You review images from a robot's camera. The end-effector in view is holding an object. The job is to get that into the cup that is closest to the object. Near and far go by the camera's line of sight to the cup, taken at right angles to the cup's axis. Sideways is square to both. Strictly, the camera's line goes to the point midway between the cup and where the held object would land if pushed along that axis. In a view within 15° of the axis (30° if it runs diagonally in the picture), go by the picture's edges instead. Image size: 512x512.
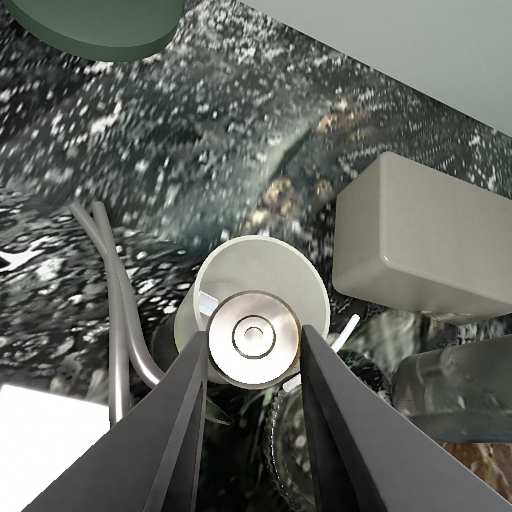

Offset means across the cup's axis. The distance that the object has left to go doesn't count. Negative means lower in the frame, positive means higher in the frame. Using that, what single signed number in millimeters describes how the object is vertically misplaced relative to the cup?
-9 mm

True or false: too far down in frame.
True

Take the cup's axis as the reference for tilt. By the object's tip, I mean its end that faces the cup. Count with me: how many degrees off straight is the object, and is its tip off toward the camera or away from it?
18 degrees, away from the camera.

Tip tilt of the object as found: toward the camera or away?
As found, the tip is tilted 18° away from the camera.

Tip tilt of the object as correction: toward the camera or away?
As correction, the tip should be tilted 18° toward the camera.

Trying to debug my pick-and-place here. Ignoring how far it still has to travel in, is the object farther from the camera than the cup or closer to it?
Closer
